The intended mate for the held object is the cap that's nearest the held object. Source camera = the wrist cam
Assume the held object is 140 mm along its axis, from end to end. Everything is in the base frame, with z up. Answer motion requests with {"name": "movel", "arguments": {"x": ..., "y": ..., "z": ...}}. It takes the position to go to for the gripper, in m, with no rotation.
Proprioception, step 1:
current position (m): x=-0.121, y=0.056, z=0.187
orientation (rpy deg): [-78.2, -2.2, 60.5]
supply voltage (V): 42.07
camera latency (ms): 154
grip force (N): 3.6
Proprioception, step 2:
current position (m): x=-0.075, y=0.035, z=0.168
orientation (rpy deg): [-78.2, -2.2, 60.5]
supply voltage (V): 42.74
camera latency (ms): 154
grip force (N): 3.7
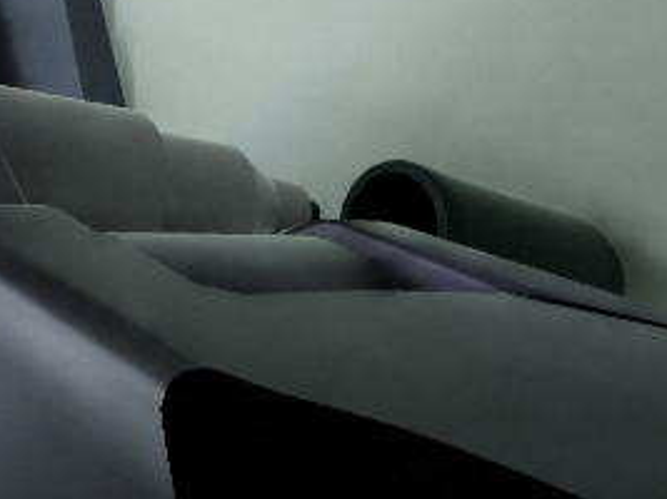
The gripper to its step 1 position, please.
{"name": "movel", "arguments": {"x": -0.121, "y": 0.056, "z": 0.187}}
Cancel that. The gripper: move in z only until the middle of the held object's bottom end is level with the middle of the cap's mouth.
{"name": "movel", "arguments": {"x": -0.075, "y": 0.035, "z": 0.161}}
